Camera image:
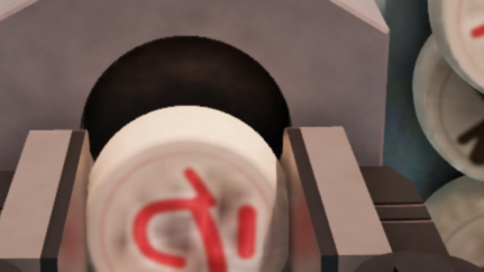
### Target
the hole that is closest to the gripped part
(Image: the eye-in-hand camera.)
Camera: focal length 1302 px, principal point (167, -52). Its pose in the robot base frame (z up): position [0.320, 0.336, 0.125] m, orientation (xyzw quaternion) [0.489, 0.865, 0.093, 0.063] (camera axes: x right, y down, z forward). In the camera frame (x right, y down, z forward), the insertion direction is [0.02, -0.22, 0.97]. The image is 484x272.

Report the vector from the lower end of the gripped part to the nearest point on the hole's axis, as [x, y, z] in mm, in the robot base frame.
[-6.1, -3.8, 0.0]
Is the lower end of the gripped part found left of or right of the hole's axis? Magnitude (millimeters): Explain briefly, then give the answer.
Leading end at (186, 197), hole at (185, 137)
Gap along the axis ≈ 1.5 mm
Pushed straight in, it lands at (186, 192)
Its miss has a component of 1.4 px right
Scale that way ≈ 8.09 px/mm
Offset = 1.4 / 8.09 = 0.2 mm
Final answer: 0.2 mm right
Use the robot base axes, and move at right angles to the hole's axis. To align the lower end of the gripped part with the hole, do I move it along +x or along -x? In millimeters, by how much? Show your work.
Move right ≈ -0.2 mm, along [-0.51, 0.86, 0.00]
Move farther from the camera ≈ -7.2 mm, along [0.86, 0.51, 0.00]
x: -0.2 × -0.51 + -7.2 × 0.86 = -6.1 mm
Final answer: 6.1 mm -x
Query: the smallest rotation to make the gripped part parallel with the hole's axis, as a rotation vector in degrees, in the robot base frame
[0, 0, 0]
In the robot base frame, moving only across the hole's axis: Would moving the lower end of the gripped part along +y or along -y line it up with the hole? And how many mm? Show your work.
Move right ≈ -0.2 mm, along [-0.51, 0.86, 0.00]
Move farther from the camera ≈ -7.2 mm, along [0.86, 0.51, 0.00]
y: -0.2 × 0.86 + -7.2 × 0.51 = -3.8 mm
Final answer: 3.8 mm -y
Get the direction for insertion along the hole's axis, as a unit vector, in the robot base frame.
[0.00, 0.00, -1.00]
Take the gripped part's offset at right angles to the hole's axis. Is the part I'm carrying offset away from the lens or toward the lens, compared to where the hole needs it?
It's offset away from the lens.
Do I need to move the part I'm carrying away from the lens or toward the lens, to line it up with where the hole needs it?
I need to move it toward the lens.
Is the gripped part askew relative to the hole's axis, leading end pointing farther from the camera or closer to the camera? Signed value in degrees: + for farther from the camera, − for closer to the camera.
0
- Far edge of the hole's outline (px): (185, 236)
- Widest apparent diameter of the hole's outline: 213 px
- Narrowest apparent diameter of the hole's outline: 199 px
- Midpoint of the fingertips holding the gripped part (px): (187, 229)
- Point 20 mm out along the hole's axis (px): (185, 205)
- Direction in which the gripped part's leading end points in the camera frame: [0.01, -0.23, 0.97]
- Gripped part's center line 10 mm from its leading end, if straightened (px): (186, 232)
